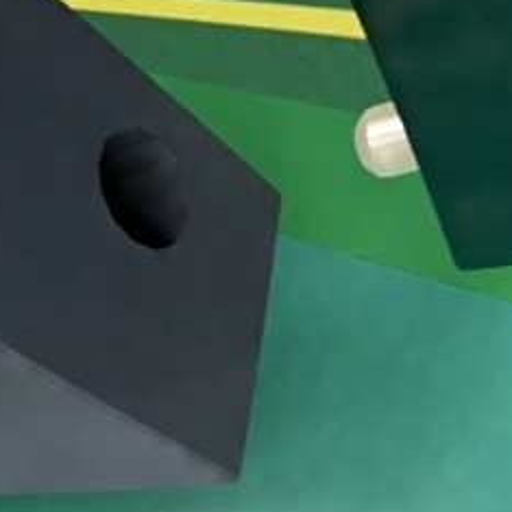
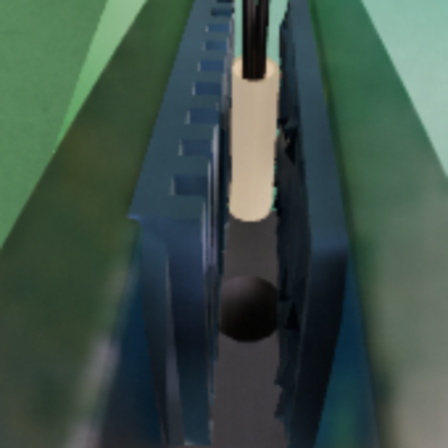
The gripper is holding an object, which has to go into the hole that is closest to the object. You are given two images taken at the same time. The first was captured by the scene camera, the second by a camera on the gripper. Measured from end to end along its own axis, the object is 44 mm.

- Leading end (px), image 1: (364, 146)
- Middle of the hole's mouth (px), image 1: (146, 186)
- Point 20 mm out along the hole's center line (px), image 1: (333, 115)
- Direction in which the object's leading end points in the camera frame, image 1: [-0.76, 0.24, 0.60]
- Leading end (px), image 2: (249, 211)
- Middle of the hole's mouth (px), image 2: (247, 308)
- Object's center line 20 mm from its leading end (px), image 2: (253, 90)
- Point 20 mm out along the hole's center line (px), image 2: (248, 239)
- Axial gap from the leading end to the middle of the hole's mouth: 20.1 mm
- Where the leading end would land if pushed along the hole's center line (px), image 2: (248, 283)
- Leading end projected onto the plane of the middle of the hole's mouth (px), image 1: (177, 211)
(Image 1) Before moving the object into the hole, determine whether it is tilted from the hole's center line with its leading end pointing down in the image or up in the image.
Up
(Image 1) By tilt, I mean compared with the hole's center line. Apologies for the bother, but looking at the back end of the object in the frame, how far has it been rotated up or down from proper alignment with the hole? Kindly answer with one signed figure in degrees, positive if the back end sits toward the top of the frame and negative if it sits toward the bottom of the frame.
-5°
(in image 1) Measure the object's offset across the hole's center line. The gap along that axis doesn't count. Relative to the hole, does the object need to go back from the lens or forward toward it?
Forward toward the lens, 3.1 mm.
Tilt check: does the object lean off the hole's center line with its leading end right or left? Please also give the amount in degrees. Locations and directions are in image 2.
0 degrees
